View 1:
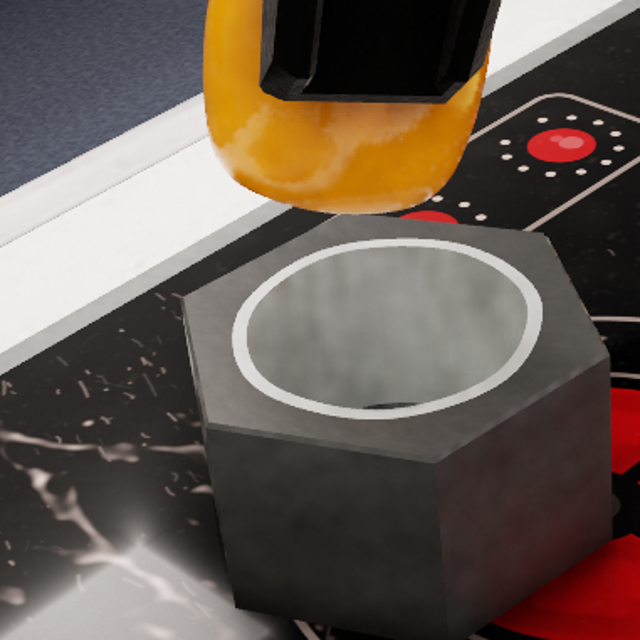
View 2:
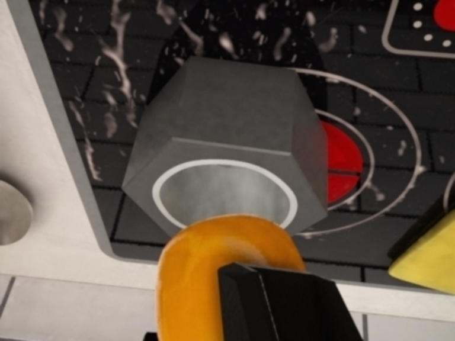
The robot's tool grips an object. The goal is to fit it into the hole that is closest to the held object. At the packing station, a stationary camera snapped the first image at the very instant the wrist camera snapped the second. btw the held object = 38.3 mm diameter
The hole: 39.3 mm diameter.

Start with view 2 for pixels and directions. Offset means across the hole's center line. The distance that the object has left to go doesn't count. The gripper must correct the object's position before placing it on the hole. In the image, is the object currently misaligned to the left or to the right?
To the right
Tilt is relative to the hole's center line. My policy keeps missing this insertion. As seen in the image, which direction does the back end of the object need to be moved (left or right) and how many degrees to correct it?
Left, 16 degrees
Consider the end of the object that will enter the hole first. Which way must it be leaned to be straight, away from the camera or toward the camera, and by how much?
Away from the camera, 3°
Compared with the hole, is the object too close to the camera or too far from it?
Too close
